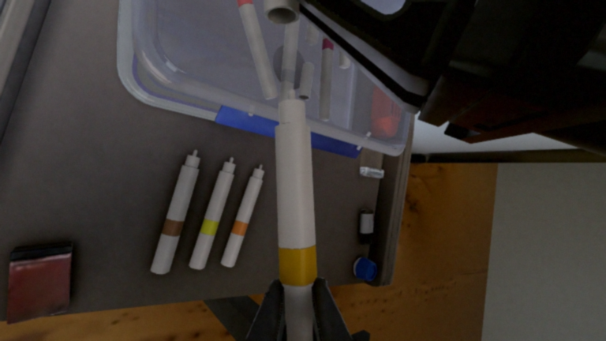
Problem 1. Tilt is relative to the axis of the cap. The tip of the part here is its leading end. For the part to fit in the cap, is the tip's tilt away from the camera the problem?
Yes
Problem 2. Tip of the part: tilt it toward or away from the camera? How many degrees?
Toward, 10°
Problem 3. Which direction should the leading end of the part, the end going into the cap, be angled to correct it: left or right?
right
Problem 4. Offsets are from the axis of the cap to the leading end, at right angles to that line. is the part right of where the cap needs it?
yes
